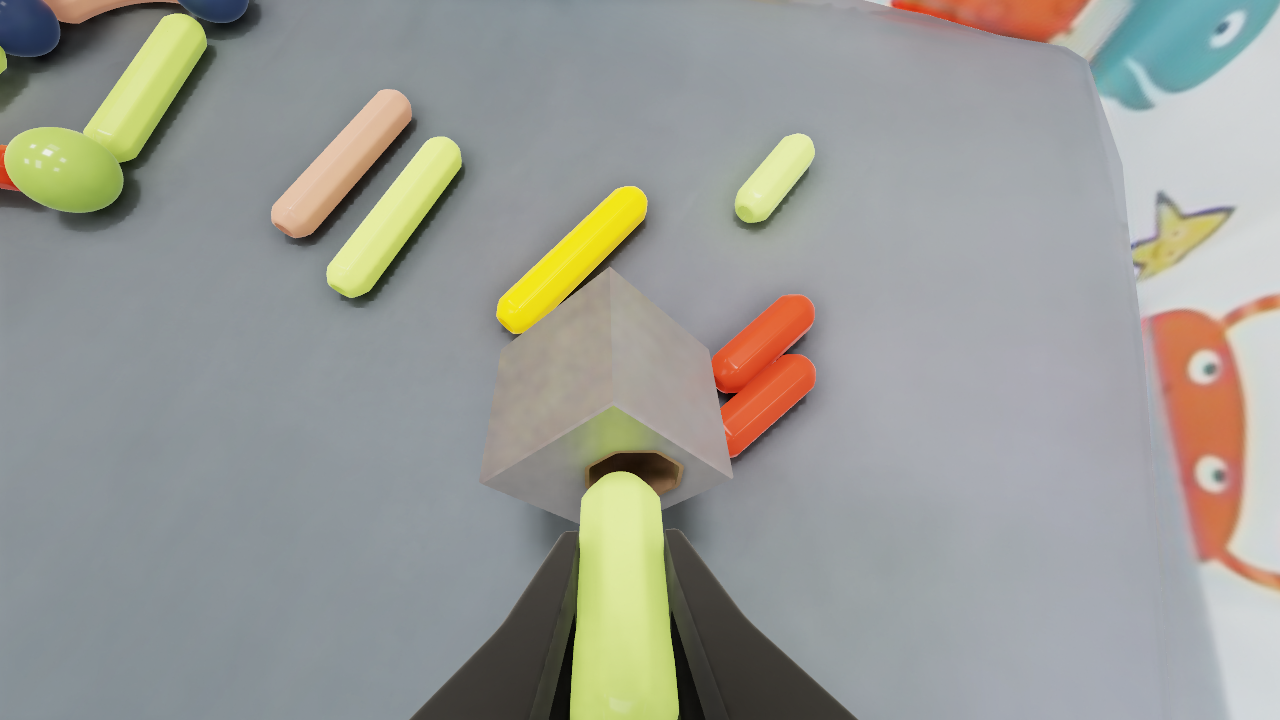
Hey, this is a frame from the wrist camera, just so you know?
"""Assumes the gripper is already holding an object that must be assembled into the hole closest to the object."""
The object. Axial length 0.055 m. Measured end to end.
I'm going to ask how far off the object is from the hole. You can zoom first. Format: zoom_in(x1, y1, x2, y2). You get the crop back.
zoom_in(390, 280, 830, 720)
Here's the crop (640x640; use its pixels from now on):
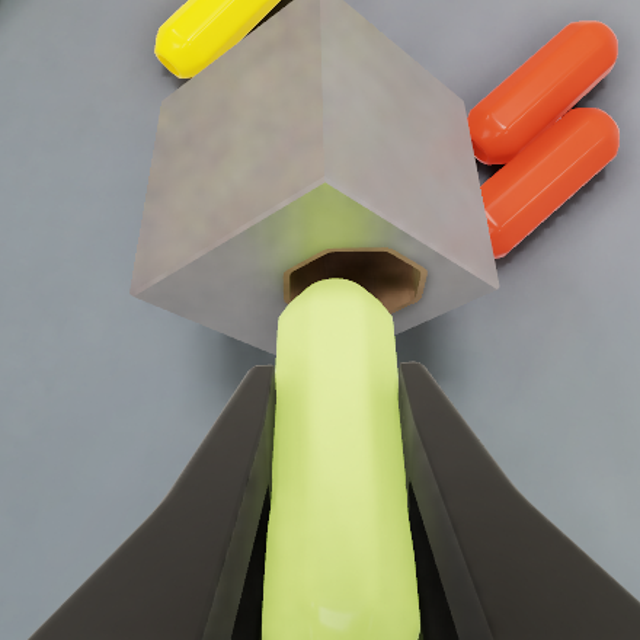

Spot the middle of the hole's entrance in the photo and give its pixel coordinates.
[354, 286]

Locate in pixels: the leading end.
[334, 300]

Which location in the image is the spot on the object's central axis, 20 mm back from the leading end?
[336, 411]

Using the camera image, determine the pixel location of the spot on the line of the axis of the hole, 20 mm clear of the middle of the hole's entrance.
[360, 408]

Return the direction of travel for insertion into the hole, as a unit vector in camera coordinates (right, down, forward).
[-0.05, -0.74, 0.67]

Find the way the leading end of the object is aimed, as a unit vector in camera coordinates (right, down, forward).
[-0.04, -0.61, 0.79]

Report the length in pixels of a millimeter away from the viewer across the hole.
3.1

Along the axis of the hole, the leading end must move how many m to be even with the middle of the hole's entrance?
0.0014 m

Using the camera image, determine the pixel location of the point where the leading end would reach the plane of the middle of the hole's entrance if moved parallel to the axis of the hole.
[334, 292]

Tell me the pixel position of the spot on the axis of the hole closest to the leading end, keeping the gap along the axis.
[354, 294]

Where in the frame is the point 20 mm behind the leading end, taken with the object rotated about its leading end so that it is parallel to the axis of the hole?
[338, 423]

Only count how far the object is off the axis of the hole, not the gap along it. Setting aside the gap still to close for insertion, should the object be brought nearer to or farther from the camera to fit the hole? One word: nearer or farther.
nearer

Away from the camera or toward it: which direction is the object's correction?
Toward the camera.

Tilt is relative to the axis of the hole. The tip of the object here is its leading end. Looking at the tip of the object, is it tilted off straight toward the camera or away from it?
Away

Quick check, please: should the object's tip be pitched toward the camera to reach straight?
Yes

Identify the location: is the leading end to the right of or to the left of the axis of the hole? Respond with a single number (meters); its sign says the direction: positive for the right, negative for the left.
-0.0033

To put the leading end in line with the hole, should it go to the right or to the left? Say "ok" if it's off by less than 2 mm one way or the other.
Right

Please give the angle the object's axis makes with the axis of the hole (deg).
10
